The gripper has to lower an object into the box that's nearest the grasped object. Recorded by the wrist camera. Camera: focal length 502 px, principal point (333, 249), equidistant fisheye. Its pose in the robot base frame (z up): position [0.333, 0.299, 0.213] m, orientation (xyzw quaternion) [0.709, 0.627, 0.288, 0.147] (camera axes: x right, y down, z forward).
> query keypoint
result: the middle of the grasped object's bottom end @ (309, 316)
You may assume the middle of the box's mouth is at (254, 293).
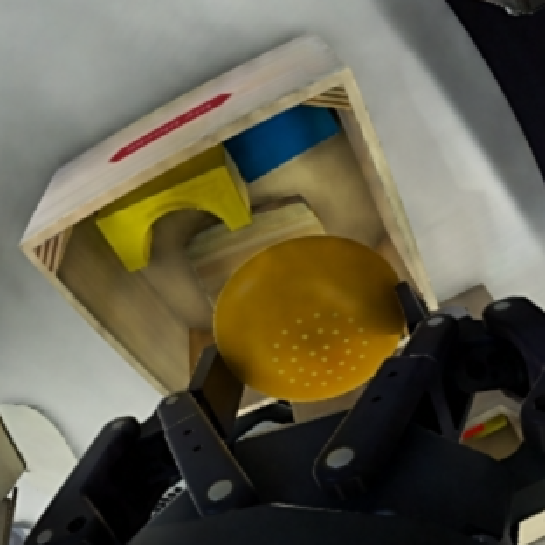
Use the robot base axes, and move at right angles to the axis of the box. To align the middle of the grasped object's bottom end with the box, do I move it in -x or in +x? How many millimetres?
-x, 3.0 mm

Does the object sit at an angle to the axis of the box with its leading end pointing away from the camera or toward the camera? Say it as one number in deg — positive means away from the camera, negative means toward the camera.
6.6

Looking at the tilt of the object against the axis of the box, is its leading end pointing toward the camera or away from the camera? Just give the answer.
away

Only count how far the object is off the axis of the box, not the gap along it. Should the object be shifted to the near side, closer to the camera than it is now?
Yes

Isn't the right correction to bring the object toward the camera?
Yes

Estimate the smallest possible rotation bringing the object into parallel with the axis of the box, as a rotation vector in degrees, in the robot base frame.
[0, 7, 0]

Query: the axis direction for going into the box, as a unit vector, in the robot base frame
[0.00, 0.00, -1.00]
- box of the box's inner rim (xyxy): [31, 83, 436, 424]
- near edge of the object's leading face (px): (294, 235)
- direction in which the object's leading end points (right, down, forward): [-0.22, -0.47, 0.85]
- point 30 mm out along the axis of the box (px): (263, 349)
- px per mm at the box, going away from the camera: 2.0
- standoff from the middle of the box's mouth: 15.0 mm
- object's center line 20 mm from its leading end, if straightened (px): (320, 355)
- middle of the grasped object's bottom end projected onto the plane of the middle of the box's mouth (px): (302, 291)
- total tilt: 6.6°
